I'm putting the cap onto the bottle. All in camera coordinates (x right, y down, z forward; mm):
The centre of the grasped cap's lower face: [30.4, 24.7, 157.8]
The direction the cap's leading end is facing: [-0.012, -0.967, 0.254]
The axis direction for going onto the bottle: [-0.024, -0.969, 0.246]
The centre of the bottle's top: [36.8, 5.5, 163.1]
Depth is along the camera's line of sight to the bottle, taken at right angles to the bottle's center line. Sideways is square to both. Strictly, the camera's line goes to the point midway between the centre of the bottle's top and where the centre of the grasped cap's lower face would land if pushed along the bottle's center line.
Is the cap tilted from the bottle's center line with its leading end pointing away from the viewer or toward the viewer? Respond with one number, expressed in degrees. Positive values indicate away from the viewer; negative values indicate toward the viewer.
1
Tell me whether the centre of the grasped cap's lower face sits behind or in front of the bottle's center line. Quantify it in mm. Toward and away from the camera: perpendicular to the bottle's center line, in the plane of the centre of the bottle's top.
in front, 1.8 mm
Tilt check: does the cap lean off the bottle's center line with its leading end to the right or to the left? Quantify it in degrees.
right, 1°
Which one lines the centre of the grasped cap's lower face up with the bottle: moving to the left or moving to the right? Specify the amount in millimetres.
right, 6.6 mm
